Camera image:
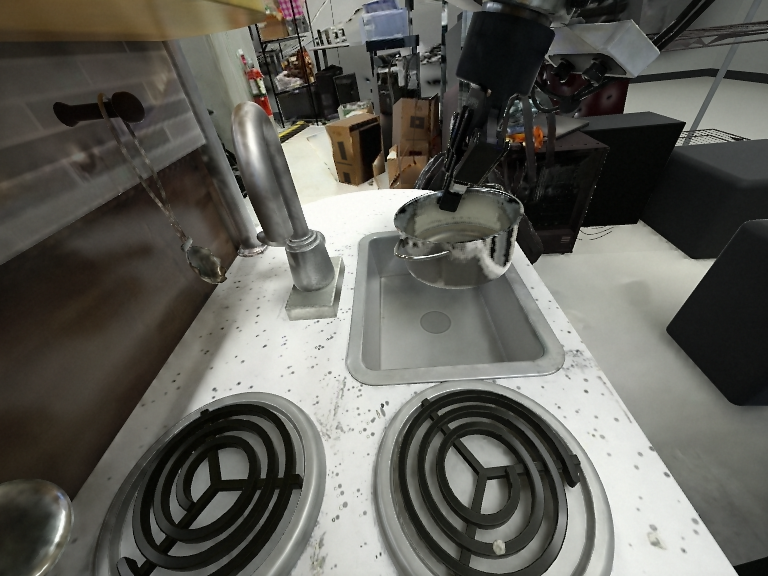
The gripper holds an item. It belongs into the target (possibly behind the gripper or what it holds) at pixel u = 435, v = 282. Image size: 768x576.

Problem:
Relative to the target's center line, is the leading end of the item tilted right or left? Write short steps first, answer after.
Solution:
Leading end at (456, 260)
50 mm back along its center line: (455, 221)
If it were straight, that would be at (459, 221)
The difference has a component of 4.1 px left
At about 0.98 px/mm, that's 4.1 / 0.98 = 4.2 mm
Its tail end leans asin(4.2 / 50) = 5° that way, so its leading end points right
Answer: right

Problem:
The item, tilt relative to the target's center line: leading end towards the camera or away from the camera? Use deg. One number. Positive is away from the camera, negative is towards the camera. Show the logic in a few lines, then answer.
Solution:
If it were straight, the item would be seen about 55° from end-on
It's seen about 56° from end-on
Its tail end leans 56 - 55 = 1° away from the camera, so its leading end points towards the camera
Answer: -1

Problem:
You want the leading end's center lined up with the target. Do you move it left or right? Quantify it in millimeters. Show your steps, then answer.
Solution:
Leading end at (456, 260), target at (435, 282)
Gap along the axis ≈ 12.9 mm
Pushed straight in, it lands at (456, 269)
Its miss has a component of 20.0 px right
Scale that way ≈ 0.88 px/mm
Offset = 20.0 / 0.88 = 22.7 mm
Answer: left, 22.7 mm

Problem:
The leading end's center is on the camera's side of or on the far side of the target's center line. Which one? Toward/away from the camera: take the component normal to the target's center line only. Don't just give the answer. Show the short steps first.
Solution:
Leading end at (456, 260), target at (435, 282)
Gap along the axis ≈ 12.9 mm
Pushed straight in, it lands at (456, 269)
Its miss has a component of 13.0 px away from the camera
Scale that way ≈ 0.53 px/mm
Offset = 13.0 / 0.53 = 24.5 mm
Answer: far side
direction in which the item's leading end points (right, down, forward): [0.17, 0.78, 0.61]
